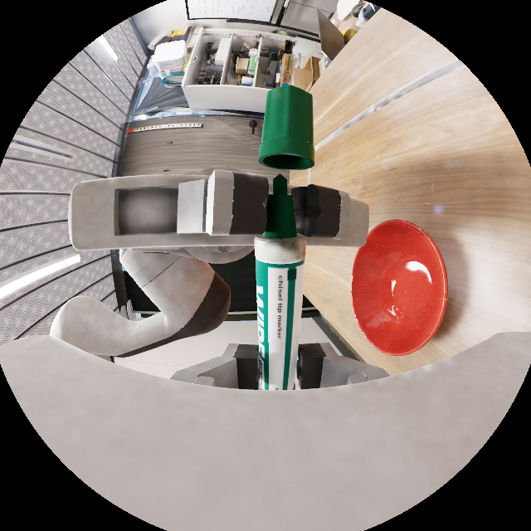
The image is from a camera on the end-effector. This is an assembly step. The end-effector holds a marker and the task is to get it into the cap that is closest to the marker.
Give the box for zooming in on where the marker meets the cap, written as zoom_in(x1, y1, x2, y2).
zoom_in(190, 130, 360, 300)
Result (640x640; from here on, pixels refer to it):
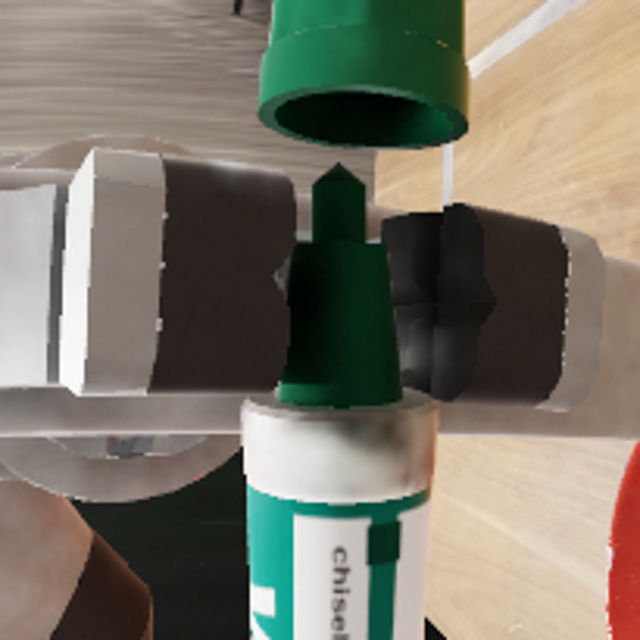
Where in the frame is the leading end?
(338, 161)
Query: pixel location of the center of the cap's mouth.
(363, 121)
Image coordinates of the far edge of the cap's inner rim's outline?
(360, 146)
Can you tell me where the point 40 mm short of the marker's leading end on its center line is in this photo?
(338, 607)
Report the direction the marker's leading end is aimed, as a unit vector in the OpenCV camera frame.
[-0.02, -0.95, -0.32]
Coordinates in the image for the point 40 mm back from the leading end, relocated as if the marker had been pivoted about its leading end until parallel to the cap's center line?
(307, 626)
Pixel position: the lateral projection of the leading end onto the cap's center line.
(361, 163)
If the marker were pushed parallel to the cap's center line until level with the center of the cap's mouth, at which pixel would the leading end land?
(340, 120)
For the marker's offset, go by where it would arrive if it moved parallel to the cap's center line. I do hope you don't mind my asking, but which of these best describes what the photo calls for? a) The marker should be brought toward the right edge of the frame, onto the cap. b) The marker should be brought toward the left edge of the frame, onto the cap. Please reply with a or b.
a
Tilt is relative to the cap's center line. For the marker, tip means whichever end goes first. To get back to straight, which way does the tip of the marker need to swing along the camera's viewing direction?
Away from the camera
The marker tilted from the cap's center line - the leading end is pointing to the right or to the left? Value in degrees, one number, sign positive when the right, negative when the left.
-4
